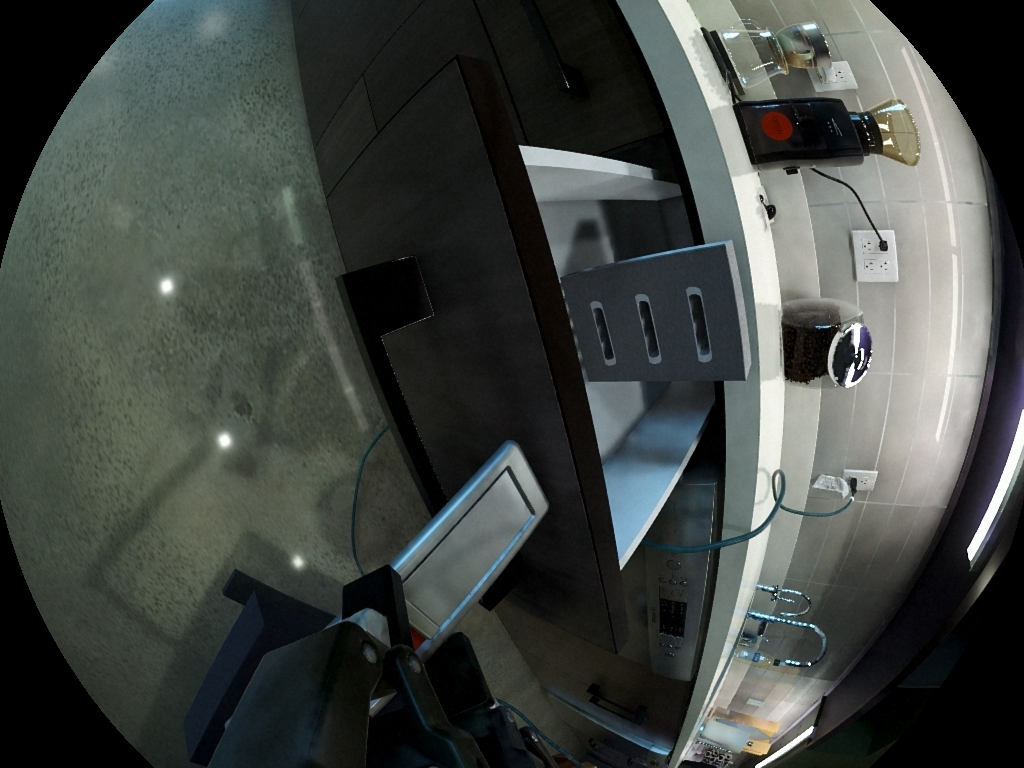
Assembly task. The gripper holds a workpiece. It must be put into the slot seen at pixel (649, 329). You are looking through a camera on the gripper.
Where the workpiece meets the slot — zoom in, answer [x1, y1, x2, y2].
[250, 250, 730, 730]
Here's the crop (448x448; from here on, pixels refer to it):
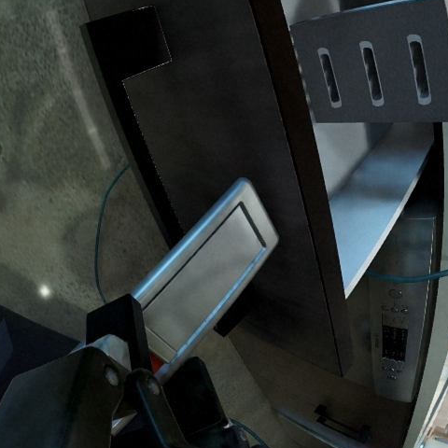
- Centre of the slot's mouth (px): [372, 74]
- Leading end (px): [263, 208]
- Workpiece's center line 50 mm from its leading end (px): [201, 282]
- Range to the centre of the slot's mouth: 31.0 cm
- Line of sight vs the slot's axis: 28 degrees
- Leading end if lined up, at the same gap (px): [240, 180]
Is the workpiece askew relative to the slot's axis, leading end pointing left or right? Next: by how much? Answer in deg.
Left, 5 degrees
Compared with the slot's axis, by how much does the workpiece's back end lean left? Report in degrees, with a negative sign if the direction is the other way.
-5
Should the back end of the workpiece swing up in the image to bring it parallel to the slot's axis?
Yes
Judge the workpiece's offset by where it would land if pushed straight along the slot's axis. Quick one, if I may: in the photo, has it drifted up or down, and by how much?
Down, 9.8 mm
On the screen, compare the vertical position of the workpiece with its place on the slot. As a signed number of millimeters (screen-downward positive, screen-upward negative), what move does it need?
-9.8 mm
